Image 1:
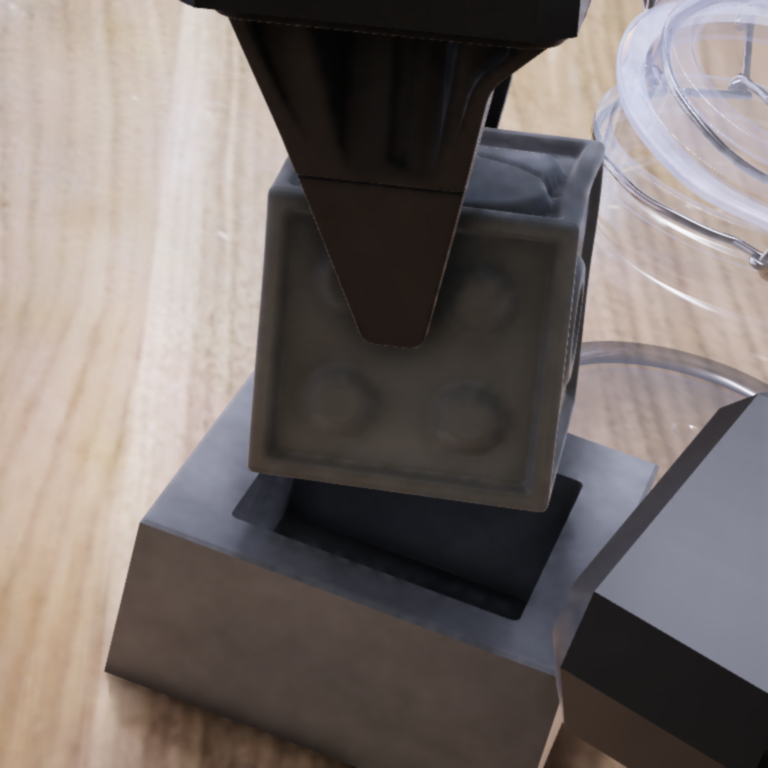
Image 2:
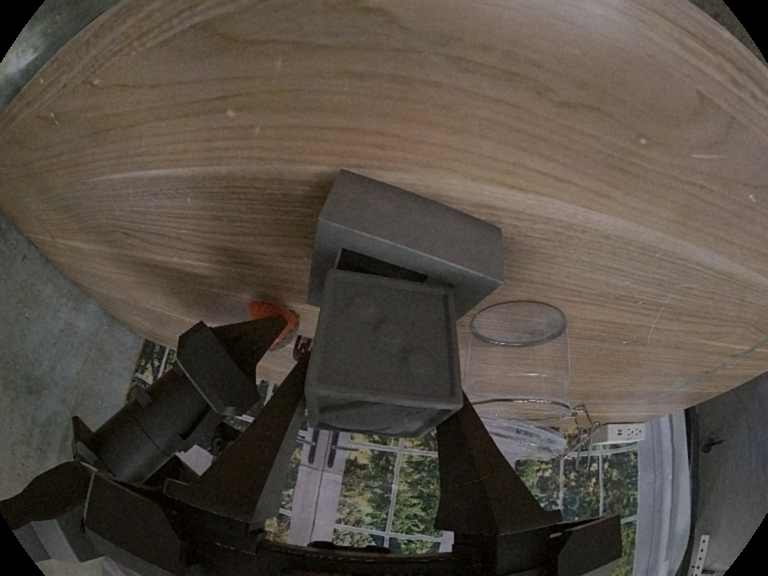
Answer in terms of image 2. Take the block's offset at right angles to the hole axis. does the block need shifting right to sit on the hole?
no
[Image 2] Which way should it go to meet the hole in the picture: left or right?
Left
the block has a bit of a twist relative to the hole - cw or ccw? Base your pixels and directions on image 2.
ccw
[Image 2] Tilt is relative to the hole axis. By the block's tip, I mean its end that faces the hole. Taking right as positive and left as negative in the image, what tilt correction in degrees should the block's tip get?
7°
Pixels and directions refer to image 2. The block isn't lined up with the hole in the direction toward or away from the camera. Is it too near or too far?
Too near
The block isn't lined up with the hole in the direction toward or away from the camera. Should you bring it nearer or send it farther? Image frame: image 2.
Farther
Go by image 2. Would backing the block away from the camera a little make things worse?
No
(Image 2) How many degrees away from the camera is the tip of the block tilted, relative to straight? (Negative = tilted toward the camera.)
10°
